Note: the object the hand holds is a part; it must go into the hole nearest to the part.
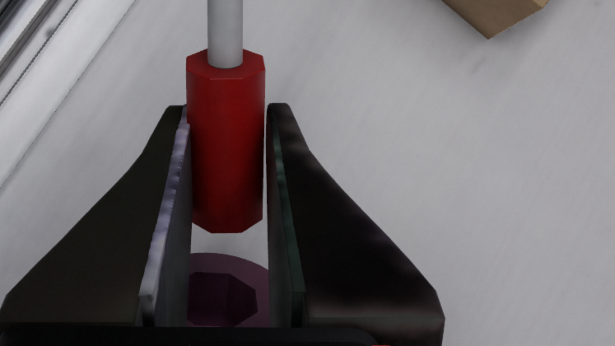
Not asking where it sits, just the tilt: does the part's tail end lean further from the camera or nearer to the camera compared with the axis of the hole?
nearer

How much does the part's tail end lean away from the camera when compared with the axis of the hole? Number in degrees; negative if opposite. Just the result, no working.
-4

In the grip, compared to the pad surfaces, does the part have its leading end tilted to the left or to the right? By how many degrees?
left, 1°

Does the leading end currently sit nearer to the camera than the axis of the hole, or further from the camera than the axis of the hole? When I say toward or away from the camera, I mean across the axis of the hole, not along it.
nearer

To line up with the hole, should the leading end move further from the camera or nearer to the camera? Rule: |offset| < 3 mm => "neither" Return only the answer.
further

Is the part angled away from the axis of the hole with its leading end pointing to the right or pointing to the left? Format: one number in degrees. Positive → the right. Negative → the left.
5

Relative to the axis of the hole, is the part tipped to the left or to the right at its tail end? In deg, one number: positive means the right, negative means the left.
-5

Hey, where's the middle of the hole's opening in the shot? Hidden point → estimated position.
(213, 298)

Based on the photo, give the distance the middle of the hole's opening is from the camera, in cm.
22.3 cm

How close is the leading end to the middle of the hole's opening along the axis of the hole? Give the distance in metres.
0.028 m

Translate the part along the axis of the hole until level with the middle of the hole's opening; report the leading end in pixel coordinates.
(215, 307)
